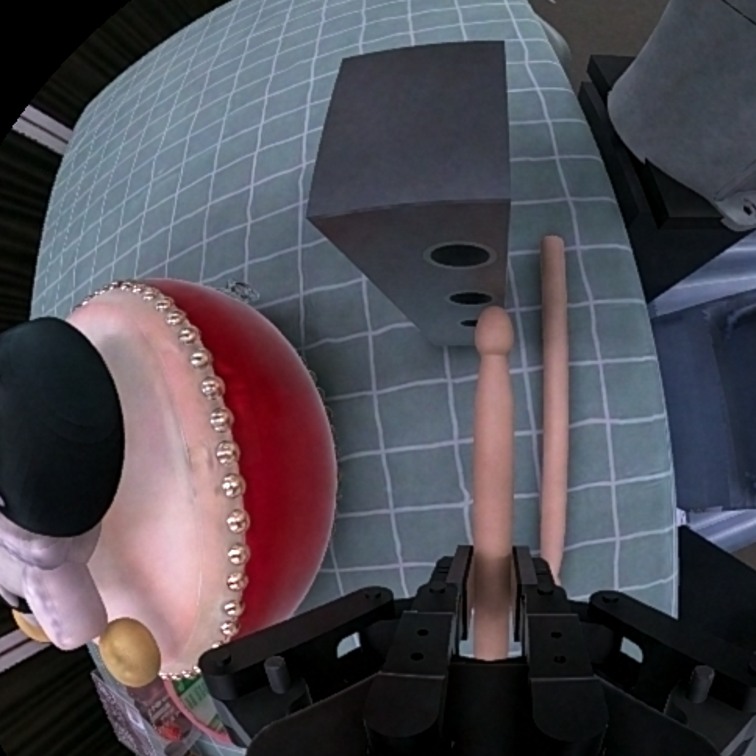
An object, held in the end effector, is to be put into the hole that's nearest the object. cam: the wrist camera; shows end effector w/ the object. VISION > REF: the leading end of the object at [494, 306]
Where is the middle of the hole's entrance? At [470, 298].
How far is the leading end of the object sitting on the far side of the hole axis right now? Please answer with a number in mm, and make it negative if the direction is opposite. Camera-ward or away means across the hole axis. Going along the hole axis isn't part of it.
1.8
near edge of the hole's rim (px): [470, 292]
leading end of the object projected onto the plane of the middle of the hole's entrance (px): [494, 300]
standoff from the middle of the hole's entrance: 2.4 mm
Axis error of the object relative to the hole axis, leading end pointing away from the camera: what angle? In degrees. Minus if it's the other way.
-2
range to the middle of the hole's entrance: 14.4 cm
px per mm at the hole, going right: 2.8
